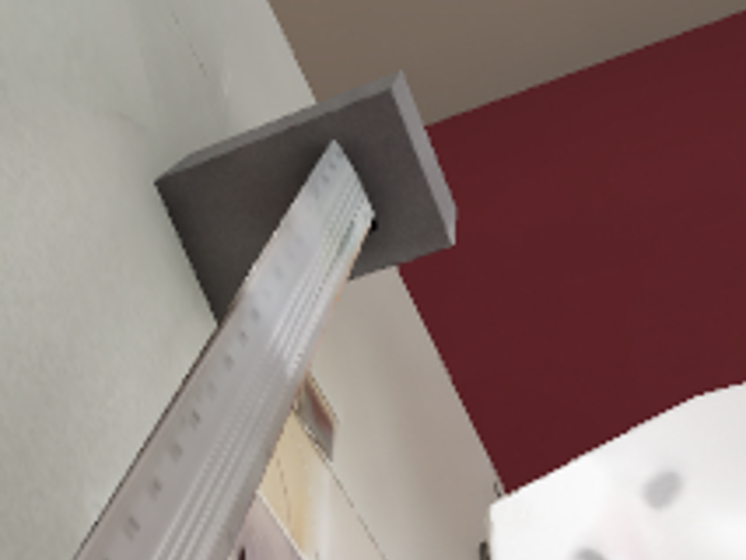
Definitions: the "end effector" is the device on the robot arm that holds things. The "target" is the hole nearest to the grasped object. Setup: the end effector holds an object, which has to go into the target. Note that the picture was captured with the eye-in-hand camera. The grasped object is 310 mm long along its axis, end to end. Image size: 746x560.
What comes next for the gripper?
Tilt the object's back end 4 deg to the right and 9 deg toward the top of the picture, pivoting on its leading end. Move the object 3.8 mm toward the bottom of the picture. Then guide it straight in.
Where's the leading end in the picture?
(354, 178)
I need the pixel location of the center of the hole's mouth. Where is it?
(355, 187)
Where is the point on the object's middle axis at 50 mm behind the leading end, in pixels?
(318, 247)
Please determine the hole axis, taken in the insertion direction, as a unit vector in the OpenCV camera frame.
[0.21, -0.26, 0.94]
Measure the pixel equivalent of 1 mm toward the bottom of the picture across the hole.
3.0
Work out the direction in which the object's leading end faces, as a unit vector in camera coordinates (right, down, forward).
[0.28, -0.41, 0.87]
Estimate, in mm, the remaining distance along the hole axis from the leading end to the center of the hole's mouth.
Can't tell exactly from this far: probably 0 to 14 mm. A closer look would help.
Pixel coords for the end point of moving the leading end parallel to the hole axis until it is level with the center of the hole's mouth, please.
(355, 175)
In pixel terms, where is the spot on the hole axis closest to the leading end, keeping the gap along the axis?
(354, 189)
